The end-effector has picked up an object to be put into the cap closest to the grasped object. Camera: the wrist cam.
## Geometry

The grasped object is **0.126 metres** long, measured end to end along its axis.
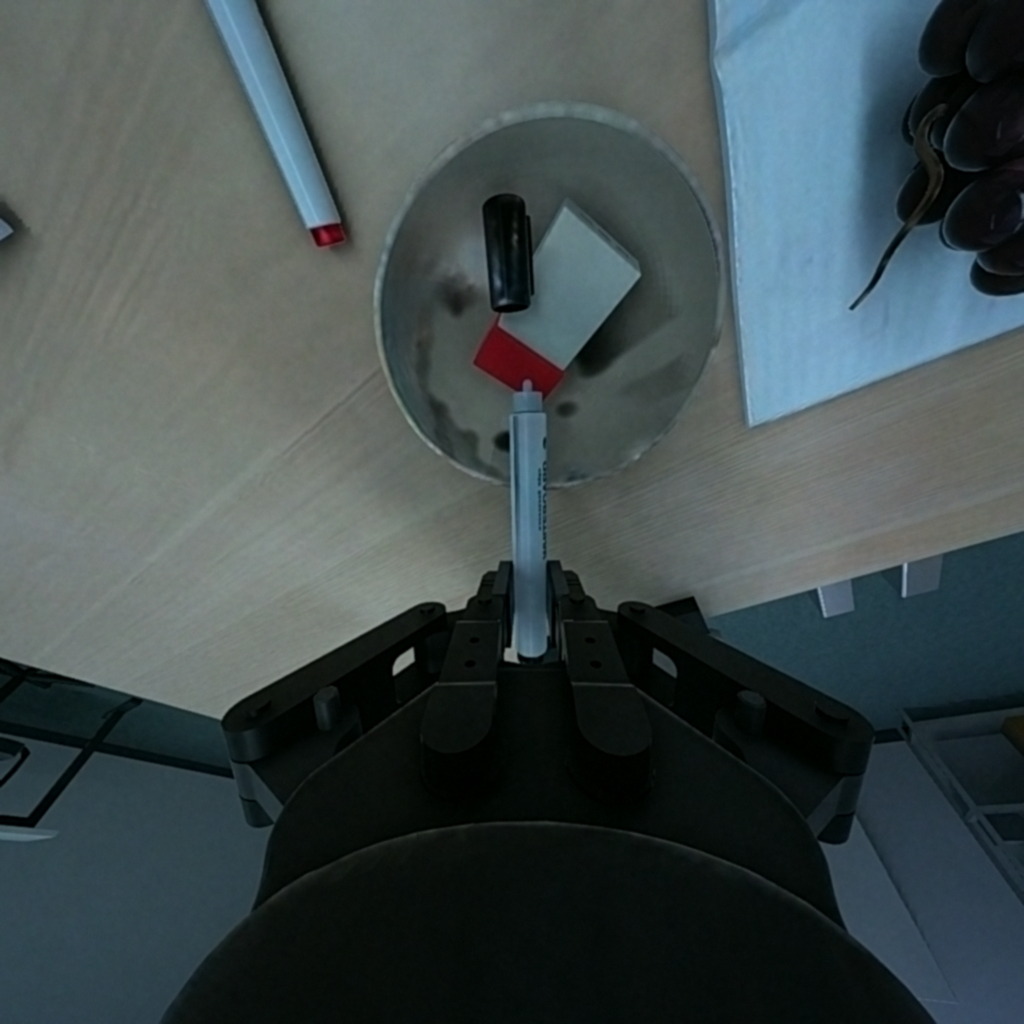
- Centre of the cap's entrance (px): [511, 308]
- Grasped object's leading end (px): [527, 379]
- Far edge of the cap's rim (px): [511, 312]
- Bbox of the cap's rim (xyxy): [494, 304, 528, 312]
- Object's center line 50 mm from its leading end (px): [529, 503]
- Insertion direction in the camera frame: [-0.08, -0.94, -0.33]
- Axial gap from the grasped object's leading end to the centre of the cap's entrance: 24.8 mm
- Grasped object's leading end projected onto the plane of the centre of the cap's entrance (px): [522, 308]
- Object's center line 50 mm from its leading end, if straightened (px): [535, 499]
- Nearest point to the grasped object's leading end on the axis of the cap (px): [516, 380]
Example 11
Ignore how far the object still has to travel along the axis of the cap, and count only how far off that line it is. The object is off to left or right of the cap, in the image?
Right
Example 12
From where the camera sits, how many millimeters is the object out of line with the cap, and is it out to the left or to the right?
4.3 mm, to the right
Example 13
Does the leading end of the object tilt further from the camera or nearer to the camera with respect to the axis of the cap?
Further
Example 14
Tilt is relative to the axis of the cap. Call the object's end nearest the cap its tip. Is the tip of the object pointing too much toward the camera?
No
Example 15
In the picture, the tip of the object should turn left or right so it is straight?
left
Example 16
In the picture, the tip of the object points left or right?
right
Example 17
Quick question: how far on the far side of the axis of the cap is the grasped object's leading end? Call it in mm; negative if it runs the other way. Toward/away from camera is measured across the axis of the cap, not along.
1.8
